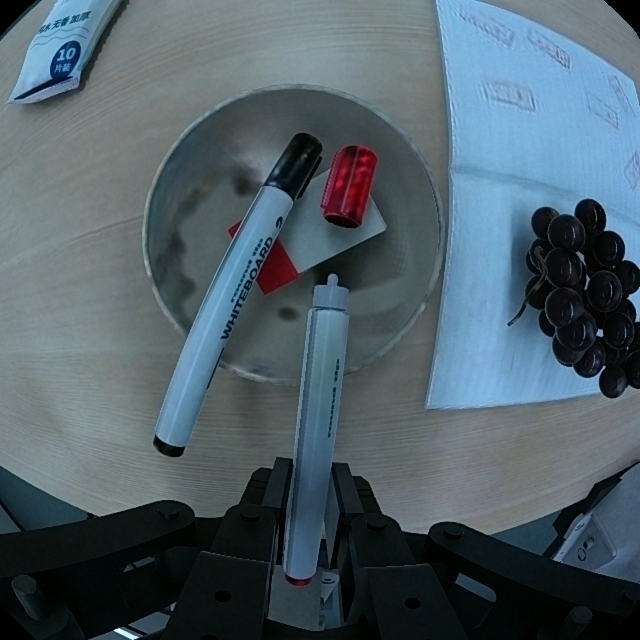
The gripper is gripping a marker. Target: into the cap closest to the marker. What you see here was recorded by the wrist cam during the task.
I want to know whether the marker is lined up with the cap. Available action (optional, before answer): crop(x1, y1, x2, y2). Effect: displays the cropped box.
crop(210, 160, 460, 410)
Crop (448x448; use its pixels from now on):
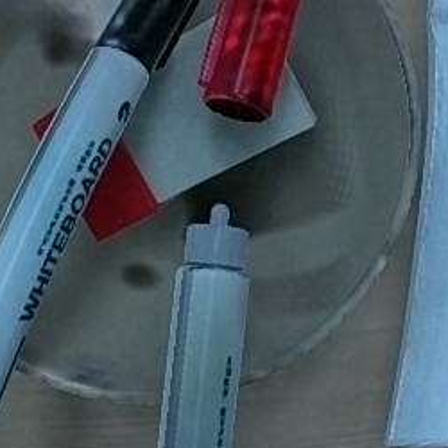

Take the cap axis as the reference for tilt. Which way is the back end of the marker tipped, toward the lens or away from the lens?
Toward the lens

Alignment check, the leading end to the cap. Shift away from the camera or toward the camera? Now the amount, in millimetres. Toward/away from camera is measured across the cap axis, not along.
7.1 mm away

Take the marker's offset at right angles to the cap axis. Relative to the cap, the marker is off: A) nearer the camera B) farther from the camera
A

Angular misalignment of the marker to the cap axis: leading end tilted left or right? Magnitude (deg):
8° left

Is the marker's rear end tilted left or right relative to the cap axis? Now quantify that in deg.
8° right

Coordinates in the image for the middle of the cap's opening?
x=235, y=111

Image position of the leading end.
x=220, y=203

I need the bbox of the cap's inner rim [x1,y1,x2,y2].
[206, 99, 265, 122]

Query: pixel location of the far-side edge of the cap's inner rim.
x=234, y=119

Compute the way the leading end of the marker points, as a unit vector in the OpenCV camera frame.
[0.11, -0.99, 0.05]

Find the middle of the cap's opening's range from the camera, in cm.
11.1 cm

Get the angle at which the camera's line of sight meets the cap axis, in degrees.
73

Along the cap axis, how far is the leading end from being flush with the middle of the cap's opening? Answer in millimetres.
20.5 mm

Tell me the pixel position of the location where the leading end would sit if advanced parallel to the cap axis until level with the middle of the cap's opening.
x=246, y=103

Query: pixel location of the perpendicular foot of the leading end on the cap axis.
x=211, y=205
